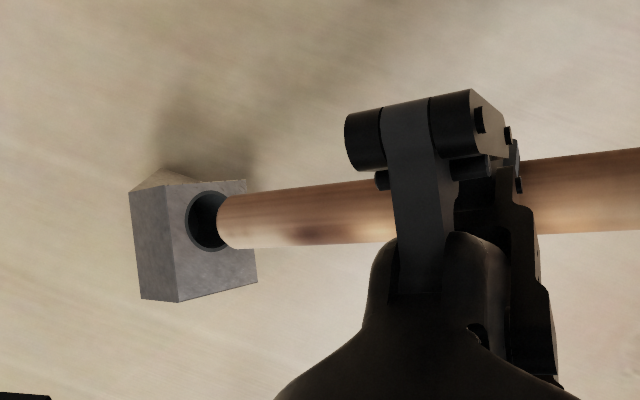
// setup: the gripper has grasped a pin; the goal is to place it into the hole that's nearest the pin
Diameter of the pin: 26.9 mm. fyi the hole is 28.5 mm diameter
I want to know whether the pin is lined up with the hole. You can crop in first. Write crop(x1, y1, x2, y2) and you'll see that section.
crop(130, 90, 370, 330)
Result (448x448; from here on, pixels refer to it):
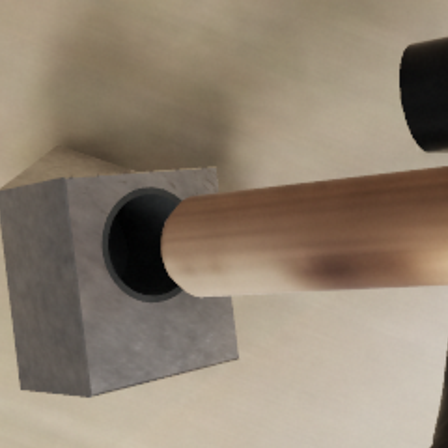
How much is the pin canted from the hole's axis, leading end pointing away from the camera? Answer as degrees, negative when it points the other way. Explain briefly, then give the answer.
If it were straight, the pin would be seen about 35° from end-on
It's seen about 49° from end-on
Its back end leans 49 - 35 = 14° away from the camera, so its leading end points towards the camera
=> -14
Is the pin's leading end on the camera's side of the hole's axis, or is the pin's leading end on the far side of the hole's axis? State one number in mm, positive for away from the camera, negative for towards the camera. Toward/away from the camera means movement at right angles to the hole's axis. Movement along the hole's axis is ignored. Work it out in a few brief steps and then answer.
Leading end at (189, 247), hole at (153, 244)
Gap along the axis ≈ 17.3 mm
Pushed straight in, it lands at (152, 250)
Its miss has a component of 1.1 px towards the camera
Scale that way ≈ 3.05 px/mm
Offset = 1.1 / 3.05 = 0.4 mm
=> -0.4
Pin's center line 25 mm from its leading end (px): (264, 240)
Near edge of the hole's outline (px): (108, 248)
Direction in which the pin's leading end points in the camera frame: [-0.86, 0.09, 0.51]
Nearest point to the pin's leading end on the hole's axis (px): (189, 241)
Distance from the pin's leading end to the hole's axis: 1.6 mm
